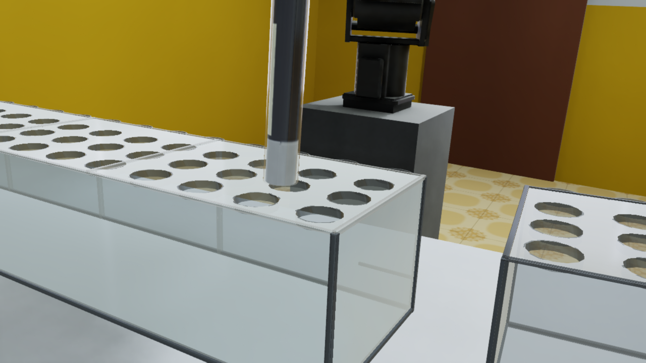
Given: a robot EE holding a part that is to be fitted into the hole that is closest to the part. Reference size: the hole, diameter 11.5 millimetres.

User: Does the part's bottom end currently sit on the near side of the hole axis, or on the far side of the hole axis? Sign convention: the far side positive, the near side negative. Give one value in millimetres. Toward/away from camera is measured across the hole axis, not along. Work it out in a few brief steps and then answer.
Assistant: Leading end at (280, 181), hole at (289, 185)
Gap along the axis ≈ 2.6 mm
Pushed straight in, it lands at (280, 190)
Its miss has a component of 4.6 px to the near side
Scale that way ≈ 1.09 px/mm
Offset = 4.6 / 1.09 = 4.2 mm
Answer: -4.2
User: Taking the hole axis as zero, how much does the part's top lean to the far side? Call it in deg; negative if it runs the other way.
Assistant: -1
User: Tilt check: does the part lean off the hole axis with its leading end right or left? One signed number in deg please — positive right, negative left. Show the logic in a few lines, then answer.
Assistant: Leading end at (280, 181)
30 mm back along its center line: (286, 69)
If it were straight, that would be at (284, 69)
The difference has a component of 2.2 px right
At about 3.92 px/mm, that's 2.2 / 3.92 = 0.6 mm
Its top leans asin(0.6 / 30) = 1° that way, so its leading end points left
Answer: -1
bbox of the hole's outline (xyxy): [268, 179, 310, 192]
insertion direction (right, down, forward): [-0.06, 0.96, 0.29]
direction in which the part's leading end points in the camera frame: [-0.08, 0.95, 0.30]
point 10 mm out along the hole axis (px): (290, 151)
